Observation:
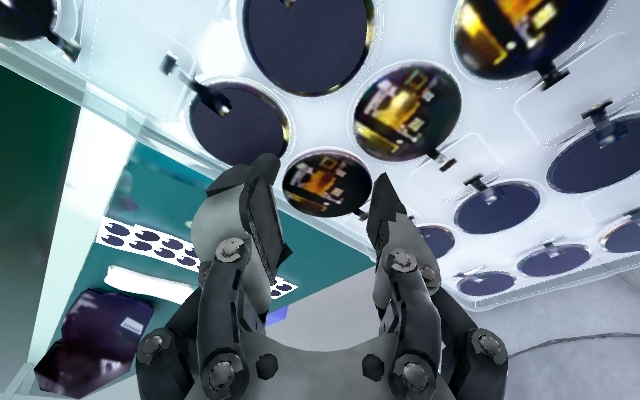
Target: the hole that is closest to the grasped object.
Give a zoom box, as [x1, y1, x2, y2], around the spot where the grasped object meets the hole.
[200, 70, 400, 270]
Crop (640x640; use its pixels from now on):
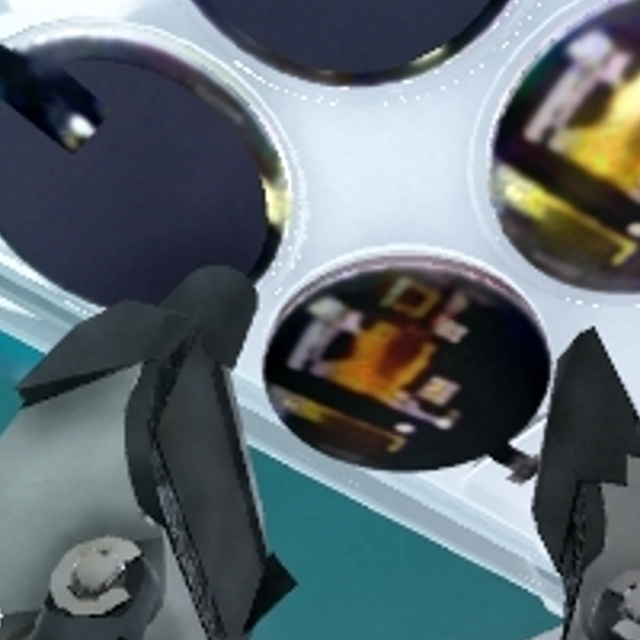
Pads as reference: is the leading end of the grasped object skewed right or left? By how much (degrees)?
Unclear from this view: probably between 17° left and 13° right. I'd look again from closer, or from another side.
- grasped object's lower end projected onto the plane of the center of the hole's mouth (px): (406, 342)
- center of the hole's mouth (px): (405, 369)
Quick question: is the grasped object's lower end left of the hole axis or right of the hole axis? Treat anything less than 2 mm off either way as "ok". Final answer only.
ok
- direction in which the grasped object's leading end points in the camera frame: [0.01, -0.73, 0.68]
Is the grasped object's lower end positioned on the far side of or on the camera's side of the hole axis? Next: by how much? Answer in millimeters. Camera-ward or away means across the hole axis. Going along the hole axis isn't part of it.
camera's side, 6 mm
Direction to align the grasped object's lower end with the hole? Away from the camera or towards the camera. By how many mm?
away, 6 mm
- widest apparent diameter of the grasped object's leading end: 287 px
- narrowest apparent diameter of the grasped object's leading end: 207 px
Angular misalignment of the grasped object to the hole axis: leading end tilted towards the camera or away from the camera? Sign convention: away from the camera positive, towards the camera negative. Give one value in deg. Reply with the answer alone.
-1
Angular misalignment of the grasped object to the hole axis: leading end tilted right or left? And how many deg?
left, 1°
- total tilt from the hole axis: 1°
